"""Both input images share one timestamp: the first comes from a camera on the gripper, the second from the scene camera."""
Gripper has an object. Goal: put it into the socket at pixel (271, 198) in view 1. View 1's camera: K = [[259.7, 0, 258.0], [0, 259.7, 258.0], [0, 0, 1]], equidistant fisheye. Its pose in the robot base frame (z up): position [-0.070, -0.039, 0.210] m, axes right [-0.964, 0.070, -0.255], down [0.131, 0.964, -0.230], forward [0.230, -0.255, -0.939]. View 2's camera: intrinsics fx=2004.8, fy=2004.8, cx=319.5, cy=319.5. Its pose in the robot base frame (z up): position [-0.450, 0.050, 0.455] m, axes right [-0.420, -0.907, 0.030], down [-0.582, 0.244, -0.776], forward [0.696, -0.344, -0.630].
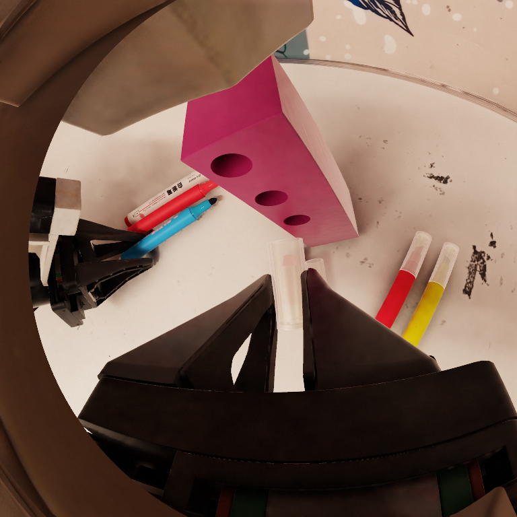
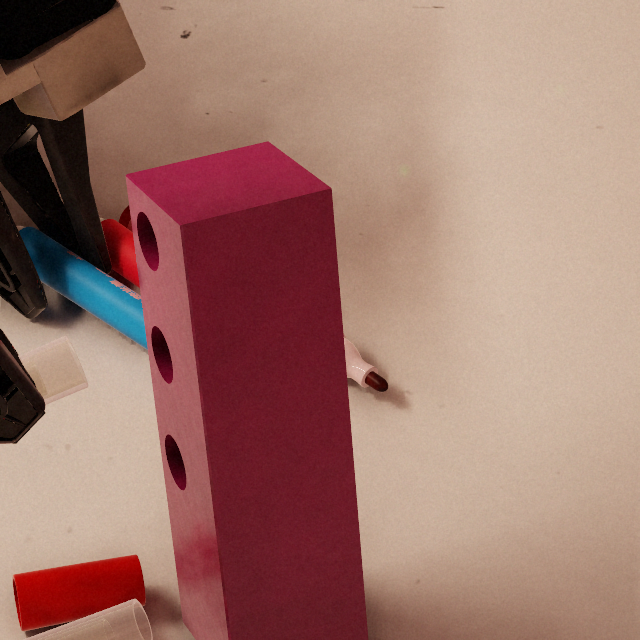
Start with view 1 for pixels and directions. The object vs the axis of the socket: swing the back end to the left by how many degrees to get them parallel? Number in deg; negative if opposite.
1

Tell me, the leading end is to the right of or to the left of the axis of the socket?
Right

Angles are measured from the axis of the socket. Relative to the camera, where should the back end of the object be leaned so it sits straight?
Toward the camera

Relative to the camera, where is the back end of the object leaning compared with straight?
Away from the camera

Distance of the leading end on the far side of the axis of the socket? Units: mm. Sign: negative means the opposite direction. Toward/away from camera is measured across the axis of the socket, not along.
-11.5

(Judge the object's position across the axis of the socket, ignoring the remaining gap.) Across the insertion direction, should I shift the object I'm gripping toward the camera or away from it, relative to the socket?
I should shift it away from the camera.
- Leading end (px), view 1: [284, 240]
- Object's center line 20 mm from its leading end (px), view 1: [290, 288]
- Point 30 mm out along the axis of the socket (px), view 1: [277, 257]
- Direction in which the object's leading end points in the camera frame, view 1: [-0.11, -0.99, 0.05]
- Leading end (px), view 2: [77, 361]
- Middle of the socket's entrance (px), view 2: [162, 354]
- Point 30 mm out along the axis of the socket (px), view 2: [58, 382]
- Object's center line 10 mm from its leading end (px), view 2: [42, 376]
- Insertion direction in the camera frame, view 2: [0.91, -0.24, 0.34]
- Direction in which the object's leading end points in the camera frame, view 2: [0.90, -0.39, 0.20]
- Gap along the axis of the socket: 26.3 mm
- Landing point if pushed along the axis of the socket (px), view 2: [168, 336]
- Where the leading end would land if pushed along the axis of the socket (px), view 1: [278, 186]

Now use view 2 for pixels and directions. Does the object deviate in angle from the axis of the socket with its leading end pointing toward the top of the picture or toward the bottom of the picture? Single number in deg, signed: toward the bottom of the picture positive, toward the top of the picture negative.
-9
